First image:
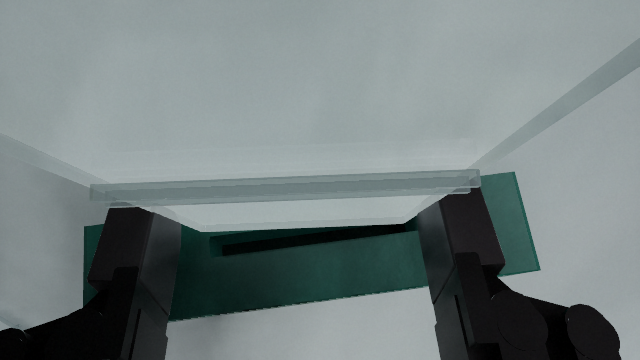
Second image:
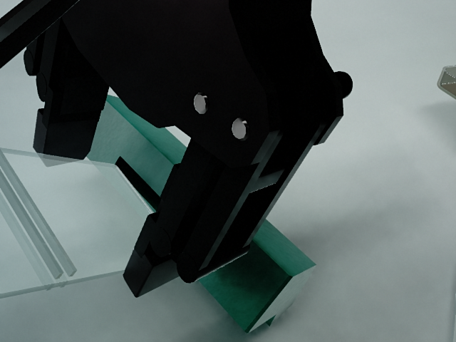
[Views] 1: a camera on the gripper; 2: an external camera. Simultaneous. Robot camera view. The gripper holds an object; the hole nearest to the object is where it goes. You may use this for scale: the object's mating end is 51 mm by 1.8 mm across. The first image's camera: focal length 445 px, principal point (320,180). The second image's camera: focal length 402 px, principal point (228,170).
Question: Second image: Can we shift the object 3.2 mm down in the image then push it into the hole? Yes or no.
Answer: No. That move goes the wrong way. Tilt the object's rear end 2° down in the image and 3° away from the camera, pivoting on its leading end. Twist it 5° counterclockwise, as seen from its rear end. Shift the object 3.2 mm up in the image. Then slide it straight in.
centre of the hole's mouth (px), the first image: (314,233)
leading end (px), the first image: (302,224)
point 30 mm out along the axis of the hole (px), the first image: (313,208)
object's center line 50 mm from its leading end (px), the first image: (289,182)
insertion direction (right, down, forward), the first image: [-0.01, 0.28, 0.96]
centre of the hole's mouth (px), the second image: (155,201)
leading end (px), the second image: (149,209)
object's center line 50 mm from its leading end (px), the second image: (36,209)
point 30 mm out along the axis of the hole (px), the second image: (96,202)
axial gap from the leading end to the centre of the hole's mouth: 4.6 mm
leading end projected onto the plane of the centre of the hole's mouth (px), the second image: (157,209)
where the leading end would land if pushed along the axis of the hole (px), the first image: (303,227)
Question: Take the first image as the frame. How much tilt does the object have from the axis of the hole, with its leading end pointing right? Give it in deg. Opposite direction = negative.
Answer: 0
